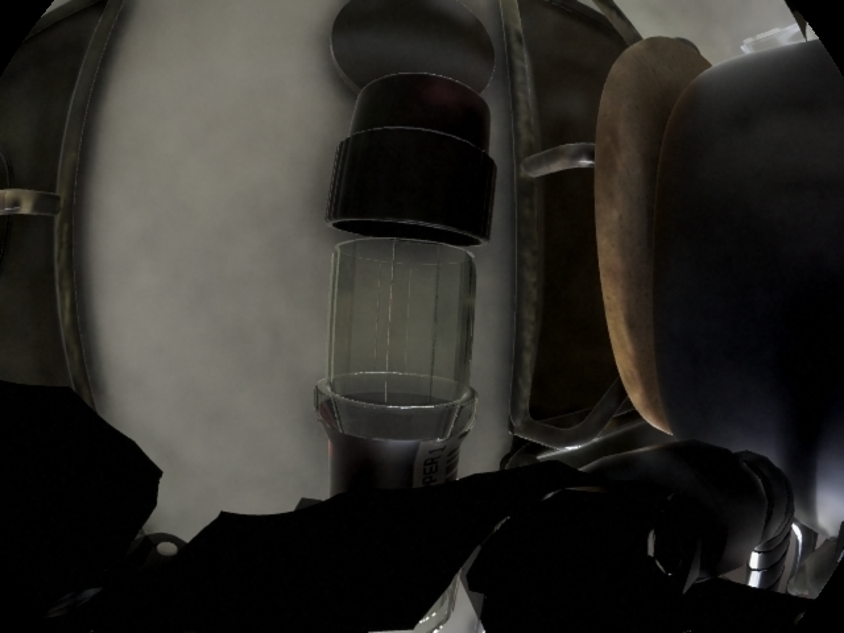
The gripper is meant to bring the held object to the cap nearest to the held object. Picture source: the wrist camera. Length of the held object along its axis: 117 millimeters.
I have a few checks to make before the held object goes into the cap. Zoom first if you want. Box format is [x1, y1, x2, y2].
[240, 210, 610, 580]
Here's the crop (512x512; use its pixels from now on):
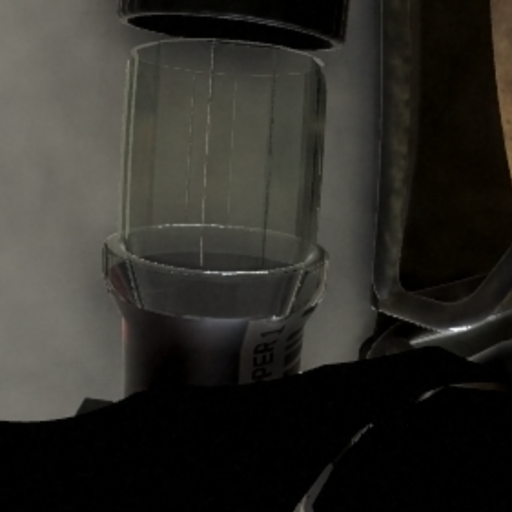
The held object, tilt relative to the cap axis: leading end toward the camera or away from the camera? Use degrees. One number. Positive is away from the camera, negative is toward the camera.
7
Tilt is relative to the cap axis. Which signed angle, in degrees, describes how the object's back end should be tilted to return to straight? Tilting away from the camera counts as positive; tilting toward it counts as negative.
+7°
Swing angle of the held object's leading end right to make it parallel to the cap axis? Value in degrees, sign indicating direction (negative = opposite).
3
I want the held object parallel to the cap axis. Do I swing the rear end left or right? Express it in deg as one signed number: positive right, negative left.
-3
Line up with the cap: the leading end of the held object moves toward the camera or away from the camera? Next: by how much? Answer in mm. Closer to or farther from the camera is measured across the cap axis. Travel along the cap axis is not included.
Unclear from this view: somewhere between 5.0 mm toward and 8.0 mm away. I'd look again from closer, or from another side.
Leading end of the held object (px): [227, 59]
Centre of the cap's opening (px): [230, 33]
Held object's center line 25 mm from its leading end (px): [219, 192]
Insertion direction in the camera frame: [0.12, -0.98, -0.12]
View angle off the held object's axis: 80°
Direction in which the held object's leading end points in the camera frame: [0.06, -1.00, -0.01]
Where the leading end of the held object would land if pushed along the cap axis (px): [230, 33]
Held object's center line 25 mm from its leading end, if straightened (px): [211, 189]
